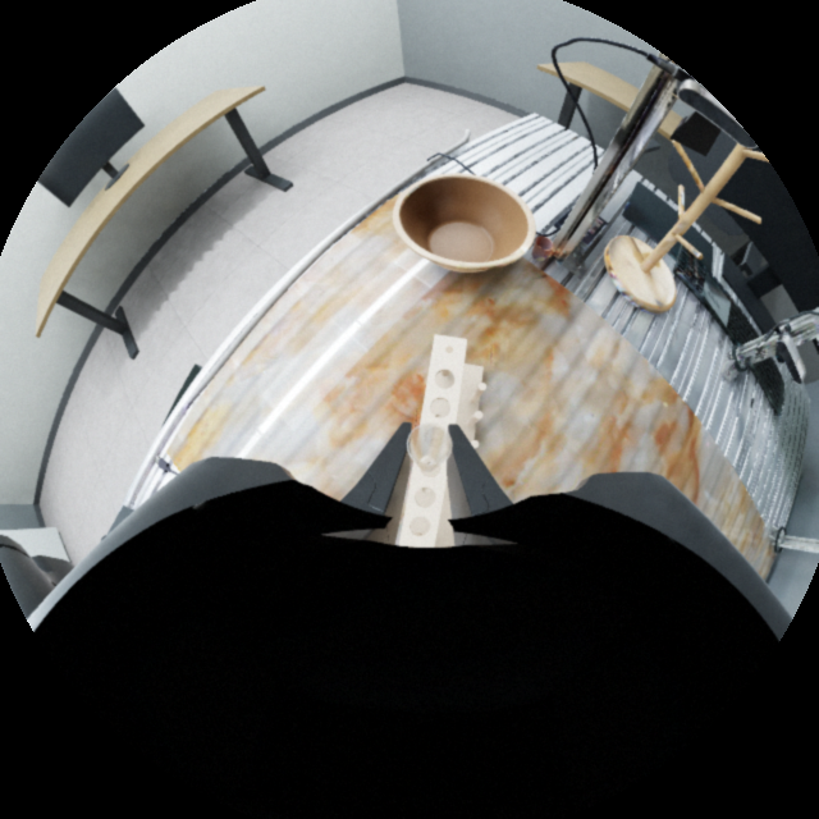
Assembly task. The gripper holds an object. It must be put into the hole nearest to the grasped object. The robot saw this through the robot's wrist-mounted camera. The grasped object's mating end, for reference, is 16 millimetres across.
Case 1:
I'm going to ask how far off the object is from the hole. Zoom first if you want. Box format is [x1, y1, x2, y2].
[360, 410, 490, 540]
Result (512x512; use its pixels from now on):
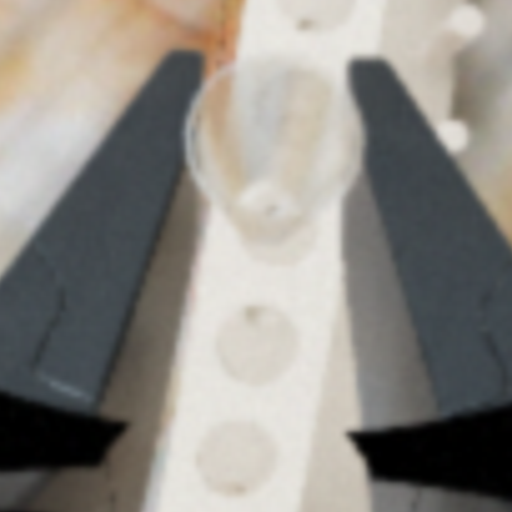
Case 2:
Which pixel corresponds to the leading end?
(265, 213)
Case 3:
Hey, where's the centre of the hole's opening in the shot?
(279, 228)
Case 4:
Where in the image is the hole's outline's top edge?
(279, 187)
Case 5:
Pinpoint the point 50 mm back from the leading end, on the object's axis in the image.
(266, 203)
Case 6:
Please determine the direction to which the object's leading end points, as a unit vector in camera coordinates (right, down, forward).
[0.05, 0.22, 0.97]
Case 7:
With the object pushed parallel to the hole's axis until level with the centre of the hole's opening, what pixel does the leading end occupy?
(265, 213)
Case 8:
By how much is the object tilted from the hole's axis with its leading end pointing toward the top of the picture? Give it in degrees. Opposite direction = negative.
-3
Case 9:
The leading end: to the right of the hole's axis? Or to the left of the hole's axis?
Left
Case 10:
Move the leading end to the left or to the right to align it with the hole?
Right
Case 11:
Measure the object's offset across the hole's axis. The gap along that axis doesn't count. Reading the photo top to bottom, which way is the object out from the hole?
Toward the top
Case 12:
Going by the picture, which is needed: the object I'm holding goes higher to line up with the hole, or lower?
lower
